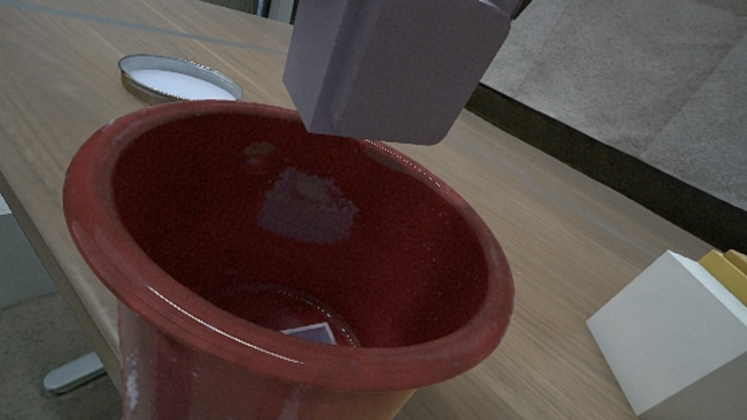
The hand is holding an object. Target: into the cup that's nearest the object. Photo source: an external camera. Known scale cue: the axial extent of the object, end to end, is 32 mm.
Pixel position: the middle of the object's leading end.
(360, 114)
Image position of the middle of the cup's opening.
(332, 189)
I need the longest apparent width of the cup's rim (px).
405
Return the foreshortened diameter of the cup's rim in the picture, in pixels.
210
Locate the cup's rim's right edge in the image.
(493, 250)
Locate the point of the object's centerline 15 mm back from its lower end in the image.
(387, 47)
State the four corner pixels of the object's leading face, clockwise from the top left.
(281, 80), (397, 101), (432, 146), (307, 132)
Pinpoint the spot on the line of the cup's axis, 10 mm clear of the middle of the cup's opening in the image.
(346, 149)
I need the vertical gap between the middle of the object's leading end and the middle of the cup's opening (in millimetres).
14.7
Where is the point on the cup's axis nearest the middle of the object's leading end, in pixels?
(354, 128)
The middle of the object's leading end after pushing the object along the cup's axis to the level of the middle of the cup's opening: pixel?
(339, 170)
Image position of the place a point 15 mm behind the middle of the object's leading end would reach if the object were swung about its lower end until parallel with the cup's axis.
(385, 44)
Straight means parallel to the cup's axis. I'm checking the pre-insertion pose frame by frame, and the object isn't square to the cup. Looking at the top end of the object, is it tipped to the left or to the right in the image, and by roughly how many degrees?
To the right, about 2°
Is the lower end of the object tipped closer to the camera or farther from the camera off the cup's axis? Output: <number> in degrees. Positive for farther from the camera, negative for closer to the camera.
9
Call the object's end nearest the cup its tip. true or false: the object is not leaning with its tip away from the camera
false
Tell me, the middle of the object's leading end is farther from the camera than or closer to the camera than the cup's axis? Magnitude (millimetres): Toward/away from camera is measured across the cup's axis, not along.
10.8 mm farther
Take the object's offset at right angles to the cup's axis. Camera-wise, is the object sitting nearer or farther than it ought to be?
farther
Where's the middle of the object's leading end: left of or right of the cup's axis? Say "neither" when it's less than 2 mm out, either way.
neither
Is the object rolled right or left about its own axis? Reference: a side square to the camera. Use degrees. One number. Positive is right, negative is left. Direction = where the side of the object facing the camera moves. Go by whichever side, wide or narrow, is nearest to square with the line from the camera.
34
